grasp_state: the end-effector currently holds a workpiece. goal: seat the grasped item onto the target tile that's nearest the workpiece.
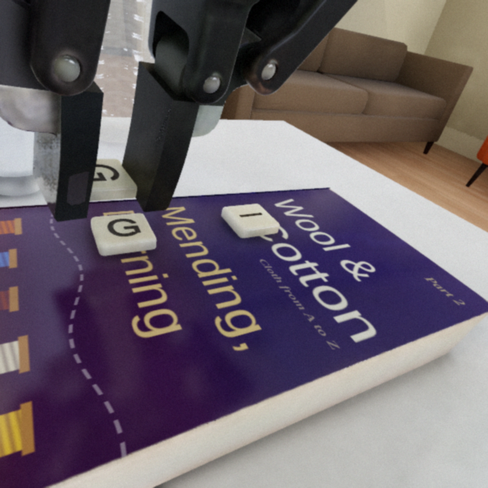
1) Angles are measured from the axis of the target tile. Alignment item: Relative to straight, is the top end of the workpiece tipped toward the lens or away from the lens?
The top end is tipped 5° toward the lens.
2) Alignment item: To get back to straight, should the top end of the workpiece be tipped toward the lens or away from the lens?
The top end should be tipped 5° away from the lens.
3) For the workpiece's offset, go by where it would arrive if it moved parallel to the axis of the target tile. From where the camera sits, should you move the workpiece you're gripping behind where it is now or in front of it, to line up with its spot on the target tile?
In front
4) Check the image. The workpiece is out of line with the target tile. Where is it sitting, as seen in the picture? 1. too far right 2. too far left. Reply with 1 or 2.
2
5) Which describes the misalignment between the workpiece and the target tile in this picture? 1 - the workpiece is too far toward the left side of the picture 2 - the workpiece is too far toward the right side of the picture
1
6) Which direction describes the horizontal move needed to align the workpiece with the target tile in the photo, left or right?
Right
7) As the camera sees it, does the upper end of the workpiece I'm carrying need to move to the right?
No
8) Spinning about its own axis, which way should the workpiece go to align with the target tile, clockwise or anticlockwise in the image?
It should go clockwise.
